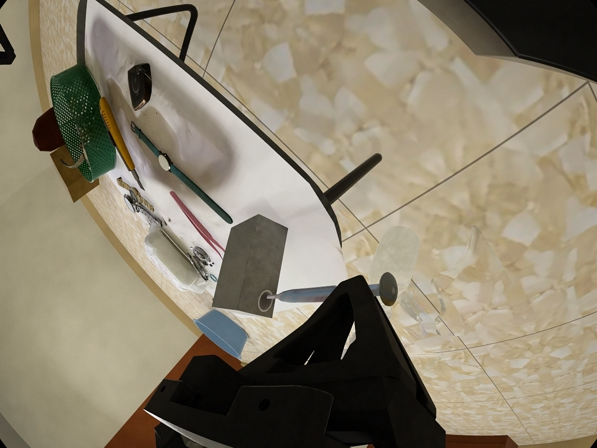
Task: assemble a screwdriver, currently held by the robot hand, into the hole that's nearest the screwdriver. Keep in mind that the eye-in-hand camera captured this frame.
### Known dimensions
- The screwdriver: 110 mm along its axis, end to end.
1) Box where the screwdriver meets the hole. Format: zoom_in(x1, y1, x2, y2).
zoom_in(210, 250, 310, 350)
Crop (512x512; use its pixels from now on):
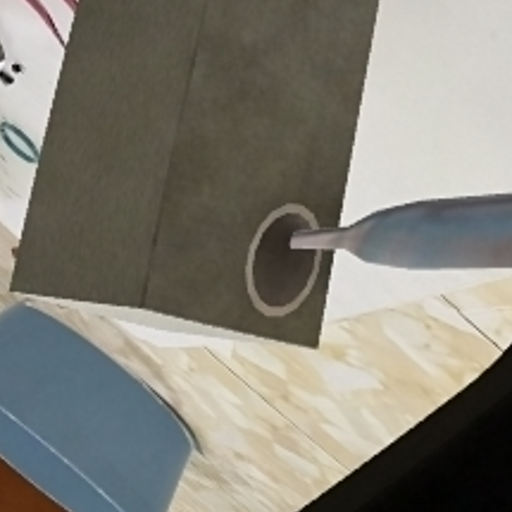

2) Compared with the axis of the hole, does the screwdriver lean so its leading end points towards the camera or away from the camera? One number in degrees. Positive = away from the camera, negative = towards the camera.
1

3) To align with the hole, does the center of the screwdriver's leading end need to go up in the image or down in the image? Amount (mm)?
Down, 3 mm

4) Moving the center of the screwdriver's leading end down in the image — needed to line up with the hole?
Yes

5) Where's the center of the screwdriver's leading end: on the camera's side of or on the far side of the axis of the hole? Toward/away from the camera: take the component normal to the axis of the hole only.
Far side

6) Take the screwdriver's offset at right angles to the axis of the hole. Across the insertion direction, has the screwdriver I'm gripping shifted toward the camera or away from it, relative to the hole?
It has shifted away from the camera.
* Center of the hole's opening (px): (284, 260)
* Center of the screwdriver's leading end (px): (293, 239)
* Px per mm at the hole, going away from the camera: 5.4

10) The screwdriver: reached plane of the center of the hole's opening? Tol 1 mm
Yes
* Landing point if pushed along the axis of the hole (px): (292, 239)
